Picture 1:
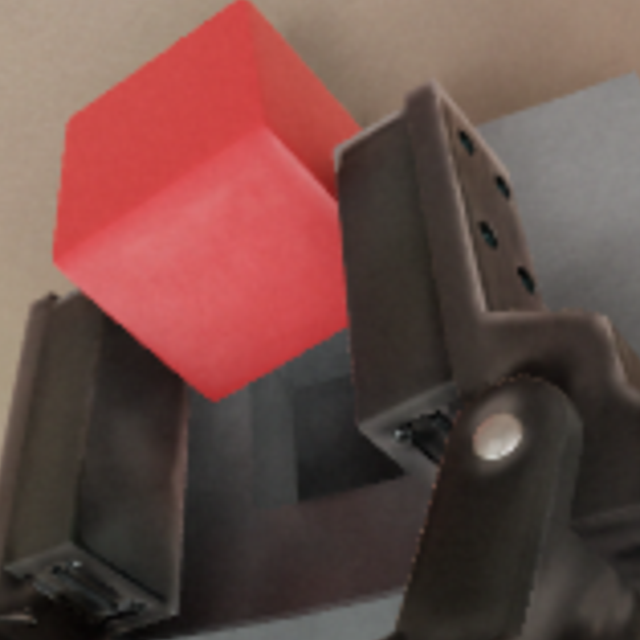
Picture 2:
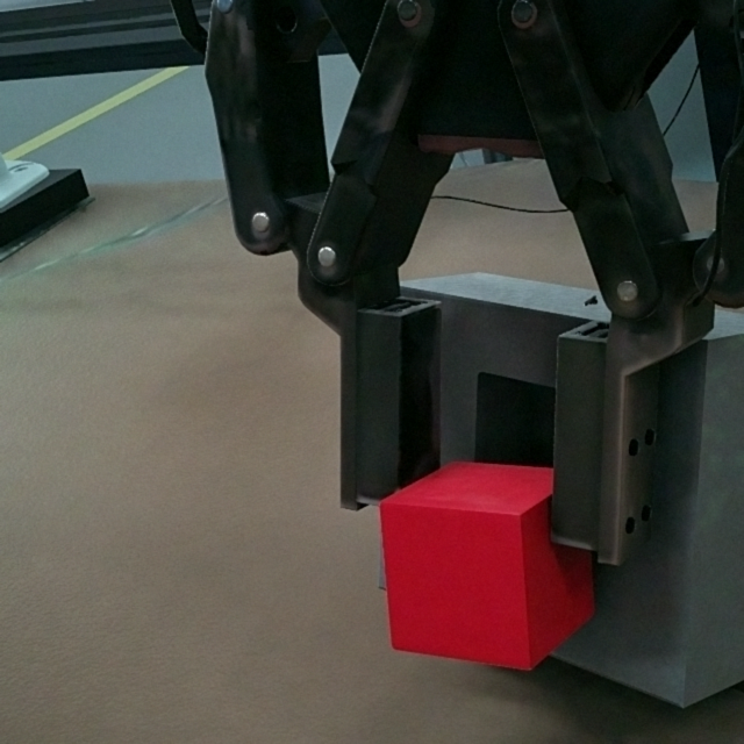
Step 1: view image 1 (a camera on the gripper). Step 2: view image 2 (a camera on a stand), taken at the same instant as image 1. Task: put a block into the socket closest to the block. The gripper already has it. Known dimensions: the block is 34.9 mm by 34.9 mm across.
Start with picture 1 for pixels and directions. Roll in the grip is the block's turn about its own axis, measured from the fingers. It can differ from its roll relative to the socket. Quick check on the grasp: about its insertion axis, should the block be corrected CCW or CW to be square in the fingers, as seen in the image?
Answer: CW
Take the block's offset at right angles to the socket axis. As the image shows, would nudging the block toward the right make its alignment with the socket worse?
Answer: No
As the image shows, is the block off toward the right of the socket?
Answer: No
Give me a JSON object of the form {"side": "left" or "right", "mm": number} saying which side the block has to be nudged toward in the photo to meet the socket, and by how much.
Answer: {"side": "right", "mm": 3}
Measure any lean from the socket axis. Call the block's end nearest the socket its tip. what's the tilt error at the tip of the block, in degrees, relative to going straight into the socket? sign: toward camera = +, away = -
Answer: +7°
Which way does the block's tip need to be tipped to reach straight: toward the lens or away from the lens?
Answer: Away from the lens, by 7°.
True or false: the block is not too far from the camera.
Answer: False
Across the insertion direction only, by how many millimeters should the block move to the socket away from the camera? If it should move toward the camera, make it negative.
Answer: -16 mm
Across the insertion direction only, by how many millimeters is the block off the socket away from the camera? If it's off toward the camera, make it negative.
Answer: +16 mm
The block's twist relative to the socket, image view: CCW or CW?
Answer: CCW
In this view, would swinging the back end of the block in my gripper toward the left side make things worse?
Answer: Yes
